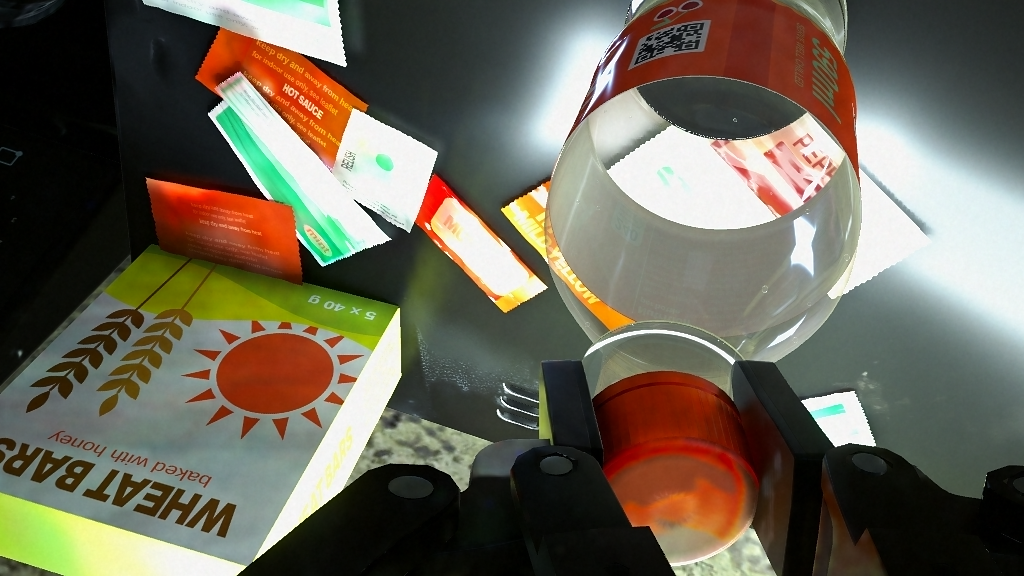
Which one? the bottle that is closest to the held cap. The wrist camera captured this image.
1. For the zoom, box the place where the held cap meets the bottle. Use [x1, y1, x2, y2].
[520, 240, 820, 540]
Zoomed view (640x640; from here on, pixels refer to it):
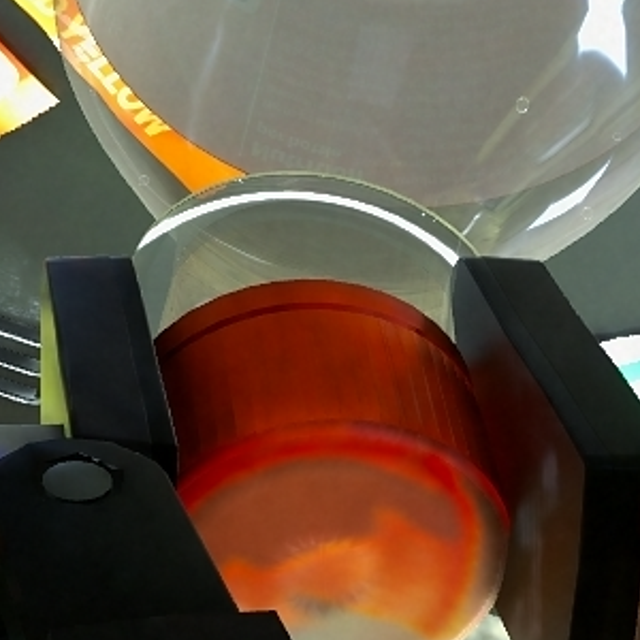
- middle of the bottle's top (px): (310, 332)
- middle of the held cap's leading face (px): (293, 422)
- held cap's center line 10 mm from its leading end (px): (310, 508)
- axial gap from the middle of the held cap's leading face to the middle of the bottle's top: 10.4 mm
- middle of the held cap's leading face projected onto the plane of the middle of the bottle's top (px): (309, 335)
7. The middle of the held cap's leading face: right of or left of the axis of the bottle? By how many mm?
0.1 mm left
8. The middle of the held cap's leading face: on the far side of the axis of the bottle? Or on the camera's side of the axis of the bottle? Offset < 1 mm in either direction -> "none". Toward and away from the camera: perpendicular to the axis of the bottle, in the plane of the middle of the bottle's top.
none
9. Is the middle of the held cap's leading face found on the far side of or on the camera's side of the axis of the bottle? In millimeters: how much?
0.4 mm to the far side
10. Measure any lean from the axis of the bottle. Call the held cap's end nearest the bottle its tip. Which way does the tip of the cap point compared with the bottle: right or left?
Left
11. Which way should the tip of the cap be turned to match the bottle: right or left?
Right
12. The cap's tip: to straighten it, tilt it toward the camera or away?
Toward, by 7°.
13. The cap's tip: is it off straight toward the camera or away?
Away, by 7°.
